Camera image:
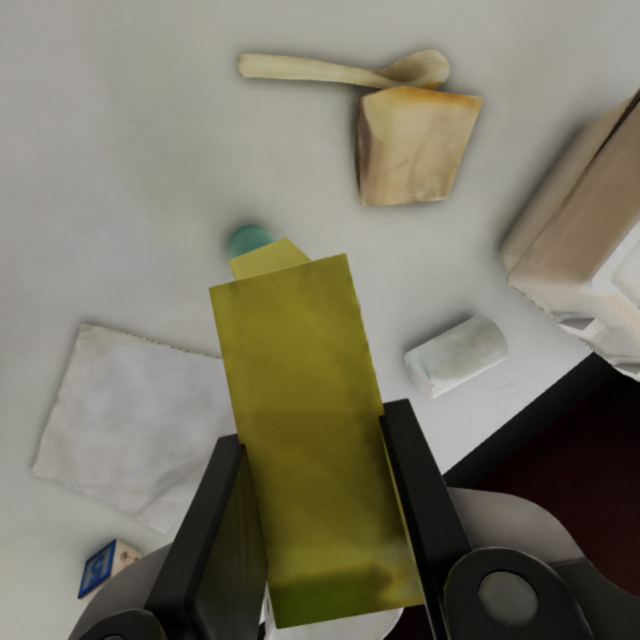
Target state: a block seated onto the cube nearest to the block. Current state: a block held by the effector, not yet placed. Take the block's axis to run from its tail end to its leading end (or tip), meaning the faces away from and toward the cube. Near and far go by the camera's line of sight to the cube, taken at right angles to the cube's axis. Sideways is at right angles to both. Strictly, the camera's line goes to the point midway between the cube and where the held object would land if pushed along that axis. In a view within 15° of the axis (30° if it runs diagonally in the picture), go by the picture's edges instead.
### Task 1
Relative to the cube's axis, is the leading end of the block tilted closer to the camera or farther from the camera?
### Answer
farther
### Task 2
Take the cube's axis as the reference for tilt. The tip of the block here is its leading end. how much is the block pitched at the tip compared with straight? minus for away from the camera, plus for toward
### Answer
-13°
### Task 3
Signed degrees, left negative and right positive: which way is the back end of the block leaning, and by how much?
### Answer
-14°
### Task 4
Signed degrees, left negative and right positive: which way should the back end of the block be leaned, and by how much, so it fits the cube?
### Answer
+14°
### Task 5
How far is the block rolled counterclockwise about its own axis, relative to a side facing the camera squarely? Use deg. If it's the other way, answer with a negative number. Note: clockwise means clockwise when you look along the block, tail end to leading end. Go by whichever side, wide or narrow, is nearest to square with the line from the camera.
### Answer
16
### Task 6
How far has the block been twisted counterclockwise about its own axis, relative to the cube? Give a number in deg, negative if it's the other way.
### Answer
-2
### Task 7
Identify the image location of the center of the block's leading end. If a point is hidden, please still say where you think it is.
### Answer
(313,395)
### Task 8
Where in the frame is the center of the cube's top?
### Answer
(321,356)
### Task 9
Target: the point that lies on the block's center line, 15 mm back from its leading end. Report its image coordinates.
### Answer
(312,434)
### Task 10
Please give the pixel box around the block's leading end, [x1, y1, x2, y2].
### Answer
[209, 252, 400, 507]
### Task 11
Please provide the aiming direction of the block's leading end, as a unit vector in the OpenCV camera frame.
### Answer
[0.00, -0.33, 0.94]
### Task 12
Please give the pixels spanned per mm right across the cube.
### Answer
3.7
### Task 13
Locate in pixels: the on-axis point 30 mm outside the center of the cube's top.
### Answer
(366,426)
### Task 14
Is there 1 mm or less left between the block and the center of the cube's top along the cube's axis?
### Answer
no
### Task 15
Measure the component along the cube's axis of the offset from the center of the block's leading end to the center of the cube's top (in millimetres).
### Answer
16.3
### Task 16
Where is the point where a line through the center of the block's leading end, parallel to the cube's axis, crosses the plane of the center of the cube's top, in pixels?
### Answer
(295,360)
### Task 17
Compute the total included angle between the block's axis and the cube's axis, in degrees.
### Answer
19
